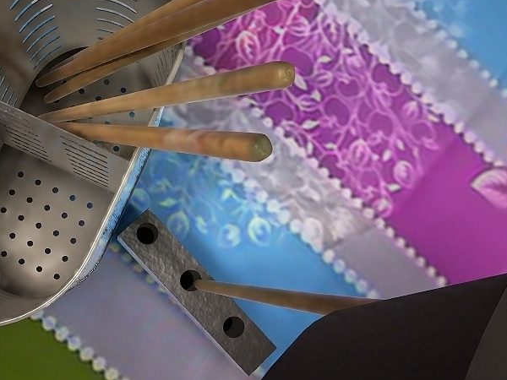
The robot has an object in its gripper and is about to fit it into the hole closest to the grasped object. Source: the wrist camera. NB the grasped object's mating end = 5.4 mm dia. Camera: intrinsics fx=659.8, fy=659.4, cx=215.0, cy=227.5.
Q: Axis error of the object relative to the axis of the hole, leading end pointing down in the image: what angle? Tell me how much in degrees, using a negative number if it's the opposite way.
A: -1

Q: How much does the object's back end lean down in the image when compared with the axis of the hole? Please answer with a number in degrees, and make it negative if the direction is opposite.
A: 1

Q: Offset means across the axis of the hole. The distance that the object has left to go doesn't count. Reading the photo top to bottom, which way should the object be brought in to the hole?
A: Toward the top

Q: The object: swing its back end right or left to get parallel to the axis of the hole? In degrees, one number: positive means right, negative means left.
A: -9

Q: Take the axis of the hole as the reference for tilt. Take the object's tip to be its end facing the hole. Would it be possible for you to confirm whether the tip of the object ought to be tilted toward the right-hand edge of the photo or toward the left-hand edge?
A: It ought to be tilted toward the right-hand edge.

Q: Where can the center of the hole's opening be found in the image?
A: [190, 280]

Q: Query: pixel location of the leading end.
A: [197, 284]

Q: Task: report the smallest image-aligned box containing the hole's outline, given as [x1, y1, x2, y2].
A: [180, 269, 201, 291]

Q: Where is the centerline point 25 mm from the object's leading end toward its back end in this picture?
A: [213, 286]

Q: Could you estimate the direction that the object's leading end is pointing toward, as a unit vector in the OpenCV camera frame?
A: [-0.31, 0.04, 0.95]

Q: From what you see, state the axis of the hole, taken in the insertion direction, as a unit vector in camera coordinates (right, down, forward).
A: [-0.15, 0.06, 0.99]

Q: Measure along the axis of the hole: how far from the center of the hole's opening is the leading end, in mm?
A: Can't tell exactly from nearly end-on: roughly 0 to 21 mm. A side view would help.

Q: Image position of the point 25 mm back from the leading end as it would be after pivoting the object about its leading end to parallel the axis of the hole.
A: [204, 285]

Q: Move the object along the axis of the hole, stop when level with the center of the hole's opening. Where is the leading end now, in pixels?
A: [196, 283]
